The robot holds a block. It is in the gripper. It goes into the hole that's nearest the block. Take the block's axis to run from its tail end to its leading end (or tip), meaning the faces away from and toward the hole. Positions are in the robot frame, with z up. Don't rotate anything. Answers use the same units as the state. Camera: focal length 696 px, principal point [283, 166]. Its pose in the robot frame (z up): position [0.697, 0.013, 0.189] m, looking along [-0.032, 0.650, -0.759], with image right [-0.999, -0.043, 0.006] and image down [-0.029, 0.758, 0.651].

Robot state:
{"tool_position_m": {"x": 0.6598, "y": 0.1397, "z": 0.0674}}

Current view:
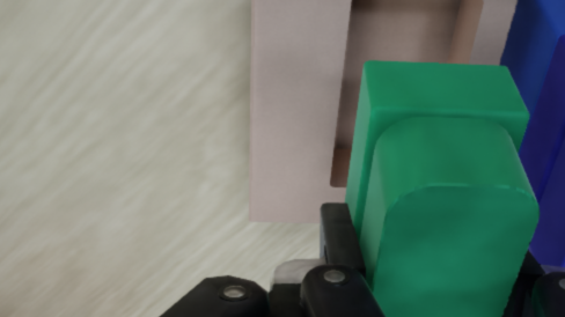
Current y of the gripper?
0.1397
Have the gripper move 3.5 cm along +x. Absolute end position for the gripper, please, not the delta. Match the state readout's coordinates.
{"x": 0.6948, "y": 0.1397, "z": 0.0674}
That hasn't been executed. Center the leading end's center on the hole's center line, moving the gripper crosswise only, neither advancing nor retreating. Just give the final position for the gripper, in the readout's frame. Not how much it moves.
{"x": 0.6593, "y": 0.1397, "z": 0.0674}
